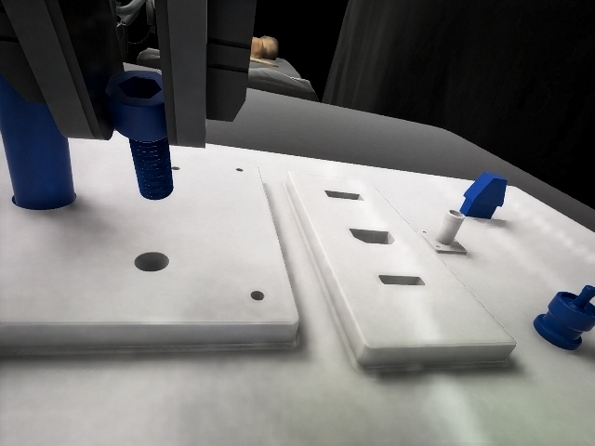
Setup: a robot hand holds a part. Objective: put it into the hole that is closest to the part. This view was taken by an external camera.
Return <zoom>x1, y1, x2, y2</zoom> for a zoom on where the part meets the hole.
<zoom>40, 90, 310, 360</zoom>
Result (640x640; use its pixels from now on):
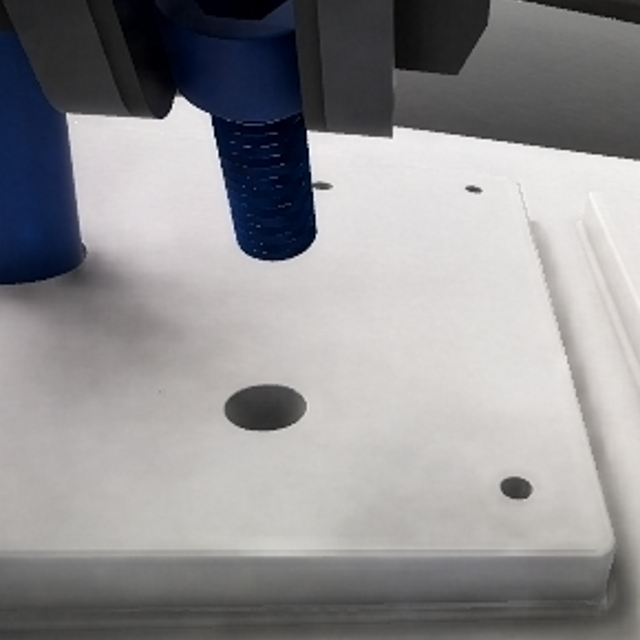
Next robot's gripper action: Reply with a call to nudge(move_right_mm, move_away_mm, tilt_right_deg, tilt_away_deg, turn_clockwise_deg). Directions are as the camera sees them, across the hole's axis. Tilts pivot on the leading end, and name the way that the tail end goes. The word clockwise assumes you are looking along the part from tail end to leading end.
nudge(-1.0, 0.2, 6, 21, 0)
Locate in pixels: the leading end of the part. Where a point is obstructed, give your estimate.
[277, 234]
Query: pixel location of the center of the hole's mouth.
[266, 406]
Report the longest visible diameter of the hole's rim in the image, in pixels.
81
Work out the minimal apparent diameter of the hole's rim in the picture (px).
45
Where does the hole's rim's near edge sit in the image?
[266, 430]
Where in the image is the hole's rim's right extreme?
[306, 405]
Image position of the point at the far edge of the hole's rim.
[266, 384]
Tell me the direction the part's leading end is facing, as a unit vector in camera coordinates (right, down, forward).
[-0.21, 0.60, 0.77]
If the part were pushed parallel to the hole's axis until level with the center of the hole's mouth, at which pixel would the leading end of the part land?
[275, 407]
